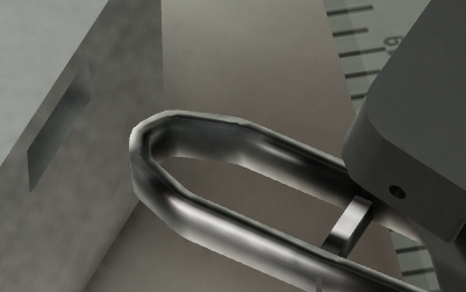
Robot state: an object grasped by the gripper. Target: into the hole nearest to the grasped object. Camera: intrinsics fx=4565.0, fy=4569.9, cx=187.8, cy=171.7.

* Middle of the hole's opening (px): [59, 125]
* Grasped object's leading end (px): [135, 143]
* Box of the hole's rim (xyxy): [27, 56, 90, 194]
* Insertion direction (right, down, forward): [-0.90, -0.31, 0.29]
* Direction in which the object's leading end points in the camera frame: [-0.85, -0.39, 0.36]

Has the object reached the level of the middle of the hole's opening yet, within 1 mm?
No
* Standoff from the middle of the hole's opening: 1.37 cm
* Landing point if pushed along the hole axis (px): [56, 116]

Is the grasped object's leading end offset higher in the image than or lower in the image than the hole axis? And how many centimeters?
0.12 cm higher

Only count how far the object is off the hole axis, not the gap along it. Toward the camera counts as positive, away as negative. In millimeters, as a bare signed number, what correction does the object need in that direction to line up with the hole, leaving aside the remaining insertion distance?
-2.7

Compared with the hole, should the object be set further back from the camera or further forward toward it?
Further back

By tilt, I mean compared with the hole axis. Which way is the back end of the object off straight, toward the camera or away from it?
Toward the camera, by 4.3°.

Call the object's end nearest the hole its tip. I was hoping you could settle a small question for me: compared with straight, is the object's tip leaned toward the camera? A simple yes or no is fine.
No

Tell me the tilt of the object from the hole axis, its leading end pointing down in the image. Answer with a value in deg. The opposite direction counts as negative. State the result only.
-4.9

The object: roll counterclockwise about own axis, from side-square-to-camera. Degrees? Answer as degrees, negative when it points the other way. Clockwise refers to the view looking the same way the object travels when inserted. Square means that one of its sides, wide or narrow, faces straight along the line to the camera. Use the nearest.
-31.8

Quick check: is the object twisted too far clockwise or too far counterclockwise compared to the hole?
counterclockwise
